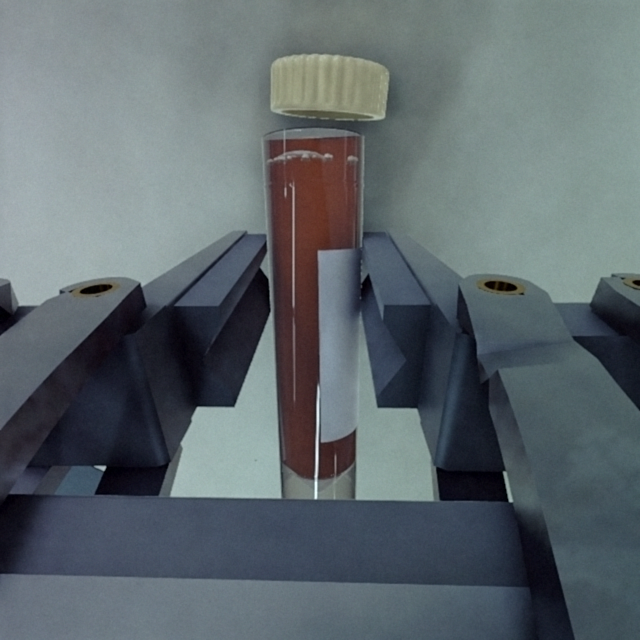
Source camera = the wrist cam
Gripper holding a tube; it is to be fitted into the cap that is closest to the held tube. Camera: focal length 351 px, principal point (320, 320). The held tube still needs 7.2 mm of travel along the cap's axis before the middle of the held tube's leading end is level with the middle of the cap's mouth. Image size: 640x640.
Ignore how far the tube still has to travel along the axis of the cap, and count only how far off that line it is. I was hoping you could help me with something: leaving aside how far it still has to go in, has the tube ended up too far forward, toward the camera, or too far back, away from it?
forward
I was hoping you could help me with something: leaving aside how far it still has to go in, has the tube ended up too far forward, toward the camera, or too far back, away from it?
forward
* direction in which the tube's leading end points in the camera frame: [-0.01, -0.96, -0.27]
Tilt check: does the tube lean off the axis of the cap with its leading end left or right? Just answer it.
left
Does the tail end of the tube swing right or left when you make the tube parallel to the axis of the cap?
left
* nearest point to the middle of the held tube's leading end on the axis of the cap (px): (326, 141)
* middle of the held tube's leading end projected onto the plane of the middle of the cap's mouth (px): (314, 107)
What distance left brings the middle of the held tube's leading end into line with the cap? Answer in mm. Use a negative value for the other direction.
-3.8
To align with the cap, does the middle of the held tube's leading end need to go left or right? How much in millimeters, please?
right, 3.8 mm
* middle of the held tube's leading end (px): (312, 139)
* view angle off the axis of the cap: 86°
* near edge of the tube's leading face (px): (311, 125)
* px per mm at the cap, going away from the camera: 0.3
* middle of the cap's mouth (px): (327, 114)
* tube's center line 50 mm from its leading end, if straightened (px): (305, 308)
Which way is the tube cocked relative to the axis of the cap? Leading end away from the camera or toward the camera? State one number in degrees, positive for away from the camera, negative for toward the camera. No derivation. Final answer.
+10
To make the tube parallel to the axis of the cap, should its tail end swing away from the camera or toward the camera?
away
